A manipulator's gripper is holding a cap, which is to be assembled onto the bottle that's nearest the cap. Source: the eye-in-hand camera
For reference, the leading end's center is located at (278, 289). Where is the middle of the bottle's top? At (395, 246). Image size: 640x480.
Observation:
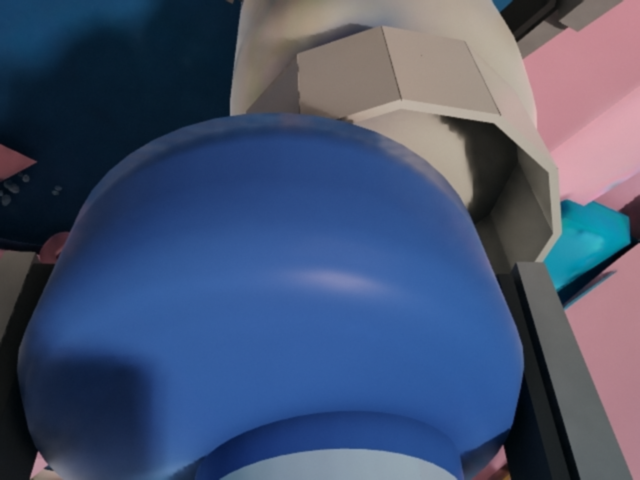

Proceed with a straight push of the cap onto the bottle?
Not yet. Swing the cap's back end 2.4° to the far side, pivoting on its leading end. Shift the cap 19 mm right and 2 mm to the far side. Then push it straight on.
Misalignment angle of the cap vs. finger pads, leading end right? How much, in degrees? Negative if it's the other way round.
-1.5
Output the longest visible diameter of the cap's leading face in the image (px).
410 px
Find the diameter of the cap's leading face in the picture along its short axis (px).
288 px
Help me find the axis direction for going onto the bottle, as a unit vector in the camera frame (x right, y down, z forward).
[-0.05, -0.70, 0.71]
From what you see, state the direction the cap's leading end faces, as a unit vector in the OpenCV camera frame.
[-0.05, -0.67, 0.74]
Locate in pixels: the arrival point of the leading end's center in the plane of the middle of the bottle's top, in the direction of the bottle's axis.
(278, 247)
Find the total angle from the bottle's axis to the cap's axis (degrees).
2.4°
